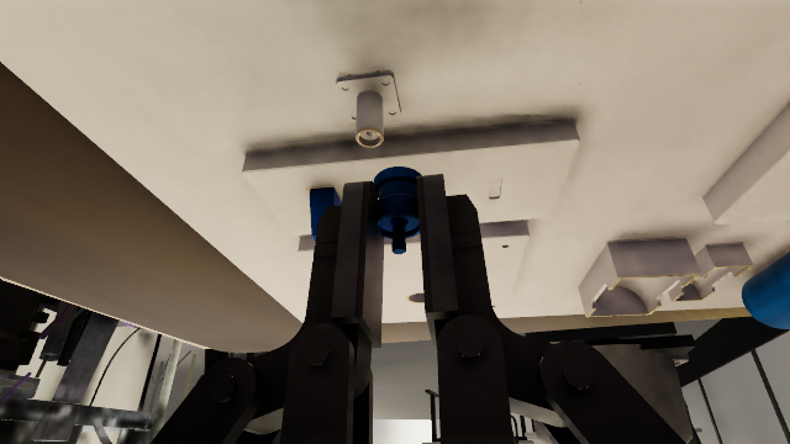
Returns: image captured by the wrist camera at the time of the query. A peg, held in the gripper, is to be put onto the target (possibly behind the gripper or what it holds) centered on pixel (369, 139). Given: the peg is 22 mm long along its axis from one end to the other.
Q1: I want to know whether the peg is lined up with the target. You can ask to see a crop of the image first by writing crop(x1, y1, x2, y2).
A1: crop(310, 100, 490, 280)
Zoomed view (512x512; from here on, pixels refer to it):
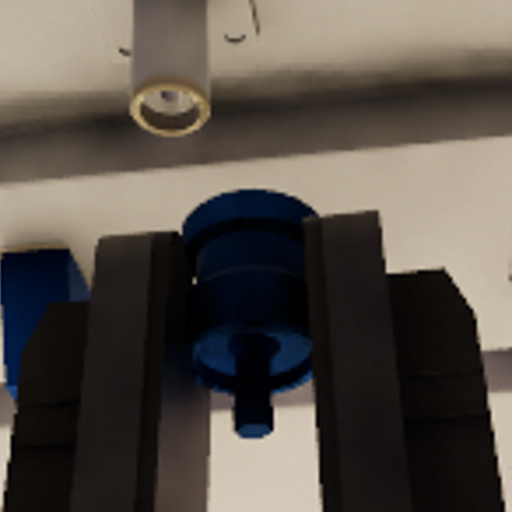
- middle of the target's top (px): (169, 111)
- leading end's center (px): (253, 229)
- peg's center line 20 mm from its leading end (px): (255, 412)
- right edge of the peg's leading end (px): (325, 230)
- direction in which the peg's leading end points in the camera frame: [0.00, -0.87, 0.50]
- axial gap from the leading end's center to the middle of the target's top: 13 mm
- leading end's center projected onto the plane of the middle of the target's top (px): (252, 121)
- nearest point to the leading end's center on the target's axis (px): (165, 220)
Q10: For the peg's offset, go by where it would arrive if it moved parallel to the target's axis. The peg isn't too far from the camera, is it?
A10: Yes, it is.
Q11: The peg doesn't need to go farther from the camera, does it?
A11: No, it doesn't.
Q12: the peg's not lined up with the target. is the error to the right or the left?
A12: to the right
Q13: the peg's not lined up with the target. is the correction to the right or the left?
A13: to the left
